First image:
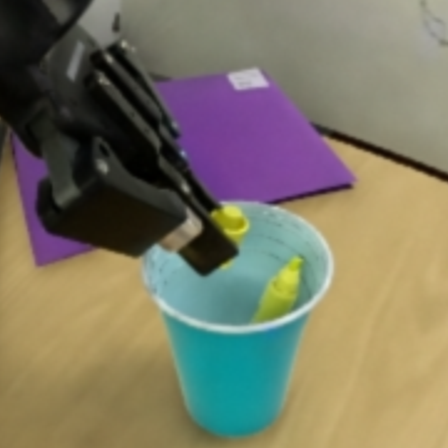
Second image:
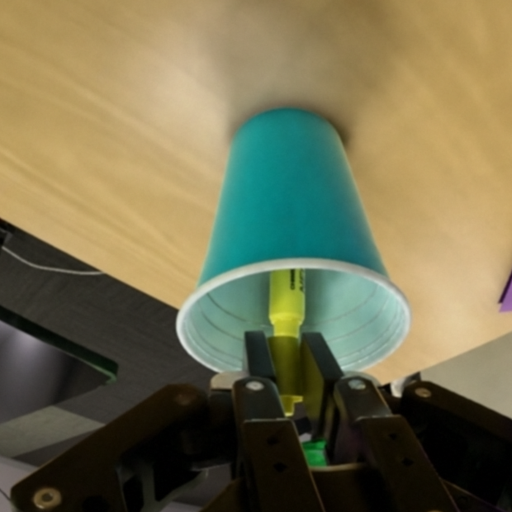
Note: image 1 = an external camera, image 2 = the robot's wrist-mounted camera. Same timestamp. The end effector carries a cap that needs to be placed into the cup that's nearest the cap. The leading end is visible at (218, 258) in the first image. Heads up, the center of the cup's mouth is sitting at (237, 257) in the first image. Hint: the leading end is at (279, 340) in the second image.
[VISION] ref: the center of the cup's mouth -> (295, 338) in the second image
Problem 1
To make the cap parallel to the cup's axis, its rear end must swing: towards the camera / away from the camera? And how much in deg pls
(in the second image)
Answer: Towards, 13.6 degrees

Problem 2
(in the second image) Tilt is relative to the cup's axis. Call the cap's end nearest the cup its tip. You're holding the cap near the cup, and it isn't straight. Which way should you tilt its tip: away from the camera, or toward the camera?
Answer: away

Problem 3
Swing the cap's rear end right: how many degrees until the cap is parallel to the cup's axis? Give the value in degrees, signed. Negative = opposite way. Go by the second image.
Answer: -0.7

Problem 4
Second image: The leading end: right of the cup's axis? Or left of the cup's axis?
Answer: Left

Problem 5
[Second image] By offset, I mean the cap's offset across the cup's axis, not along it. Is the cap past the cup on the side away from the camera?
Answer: No

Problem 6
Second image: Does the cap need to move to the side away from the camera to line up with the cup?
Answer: Yes
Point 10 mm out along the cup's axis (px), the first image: (237, 241)
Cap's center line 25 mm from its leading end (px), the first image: (230, 215)
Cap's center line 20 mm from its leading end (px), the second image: (280, 393)
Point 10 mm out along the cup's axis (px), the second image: (295, 360)
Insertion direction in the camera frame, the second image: [0.07, -0.78, 0.63]
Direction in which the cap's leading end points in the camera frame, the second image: [0.02, -0.90, 0.43]
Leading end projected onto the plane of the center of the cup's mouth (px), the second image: (279, 323)
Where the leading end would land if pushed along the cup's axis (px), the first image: (217, 269)

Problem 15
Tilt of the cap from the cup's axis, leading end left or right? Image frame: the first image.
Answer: Left
